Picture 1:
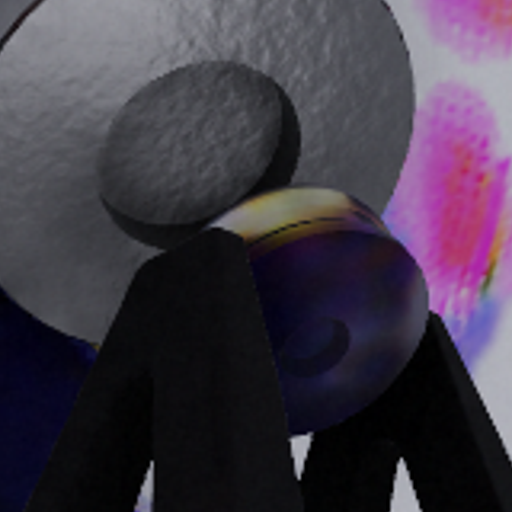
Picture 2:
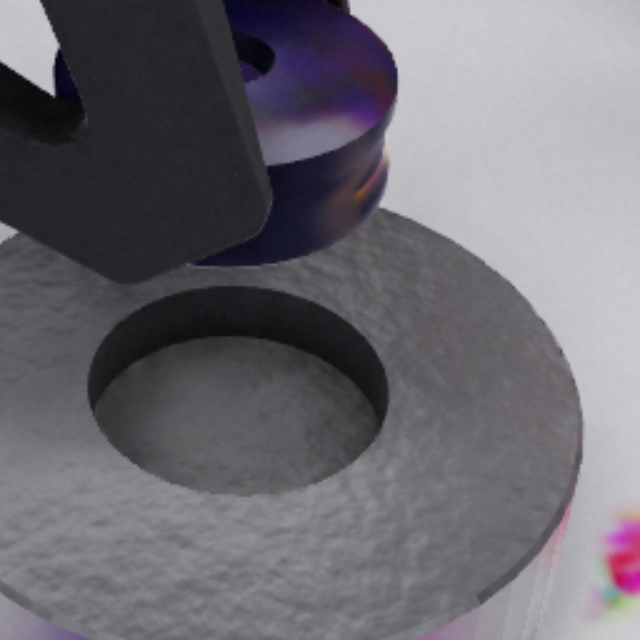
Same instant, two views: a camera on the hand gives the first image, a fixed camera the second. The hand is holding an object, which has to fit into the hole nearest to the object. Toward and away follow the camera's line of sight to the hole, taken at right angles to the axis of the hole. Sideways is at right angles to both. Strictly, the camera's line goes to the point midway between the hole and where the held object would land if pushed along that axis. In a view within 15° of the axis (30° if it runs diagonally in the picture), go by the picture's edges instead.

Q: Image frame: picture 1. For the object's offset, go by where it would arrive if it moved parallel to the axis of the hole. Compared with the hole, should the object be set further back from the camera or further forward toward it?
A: Further forward
